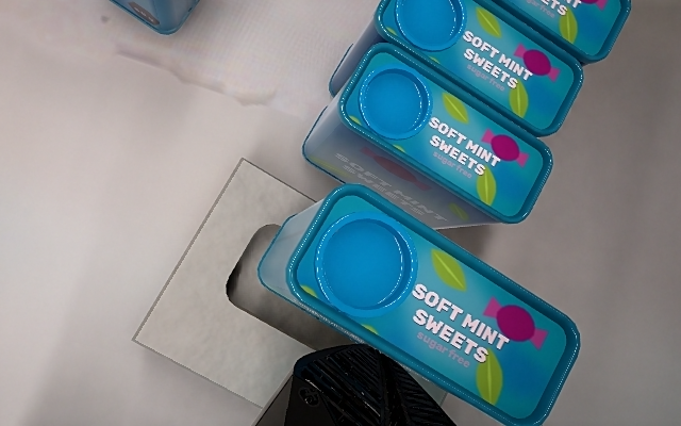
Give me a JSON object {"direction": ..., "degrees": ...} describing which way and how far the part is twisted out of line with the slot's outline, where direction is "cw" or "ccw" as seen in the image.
{"direction": "cw", "degrees": 2}
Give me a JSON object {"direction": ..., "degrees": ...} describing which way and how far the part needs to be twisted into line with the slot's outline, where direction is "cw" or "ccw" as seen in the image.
{"direction": "ccw", "degrees": 2}
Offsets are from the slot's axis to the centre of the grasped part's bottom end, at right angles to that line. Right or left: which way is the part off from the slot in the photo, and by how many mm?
Right, 9.4 mm
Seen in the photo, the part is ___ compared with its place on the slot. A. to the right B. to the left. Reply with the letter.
A
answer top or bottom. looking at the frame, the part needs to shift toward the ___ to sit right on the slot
bottom
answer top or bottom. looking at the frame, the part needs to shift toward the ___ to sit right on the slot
bottom
